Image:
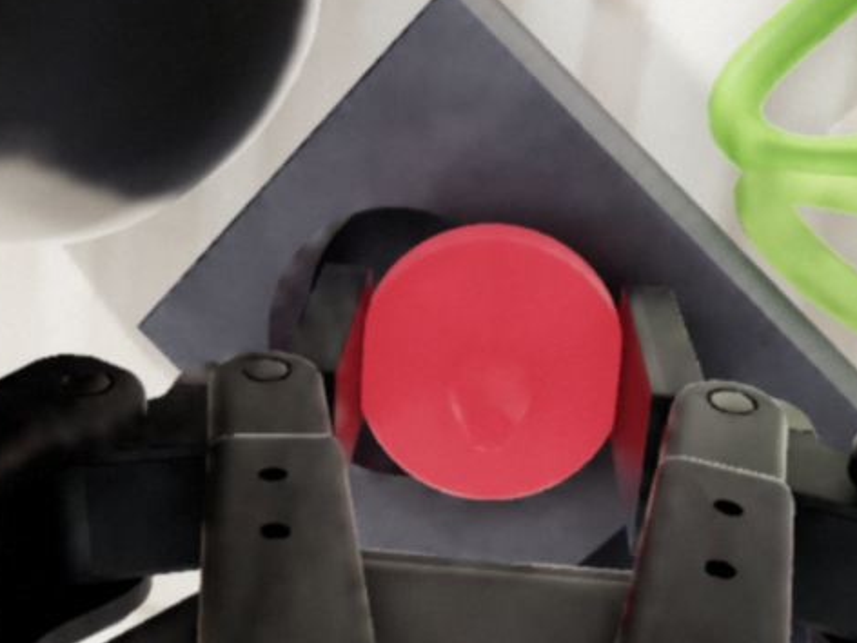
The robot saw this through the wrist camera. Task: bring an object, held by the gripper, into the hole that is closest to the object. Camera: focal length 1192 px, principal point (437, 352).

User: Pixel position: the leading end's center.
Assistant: (490, 352)
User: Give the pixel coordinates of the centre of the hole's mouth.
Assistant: (399, 345)
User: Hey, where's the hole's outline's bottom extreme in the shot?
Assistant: (400, 476)
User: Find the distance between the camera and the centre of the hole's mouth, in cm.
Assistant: 18.7 cm
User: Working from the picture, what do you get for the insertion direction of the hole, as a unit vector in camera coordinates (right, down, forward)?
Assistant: [0.22, -0.24, 0.94]
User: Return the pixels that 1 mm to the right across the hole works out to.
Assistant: 6.2
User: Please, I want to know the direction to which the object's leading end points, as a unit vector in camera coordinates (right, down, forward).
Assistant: [0.05, -0.28, 0.96]
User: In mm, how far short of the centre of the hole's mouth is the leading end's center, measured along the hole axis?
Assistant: 3.9 mm
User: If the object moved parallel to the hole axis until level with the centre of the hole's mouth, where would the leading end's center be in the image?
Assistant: (495, 346)
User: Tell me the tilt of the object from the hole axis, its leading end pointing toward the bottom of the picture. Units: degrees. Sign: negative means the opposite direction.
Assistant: -2
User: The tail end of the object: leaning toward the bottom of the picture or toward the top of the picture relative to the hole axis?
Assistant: Down
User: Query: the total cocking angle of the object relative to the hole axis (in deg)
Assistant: 10 deg
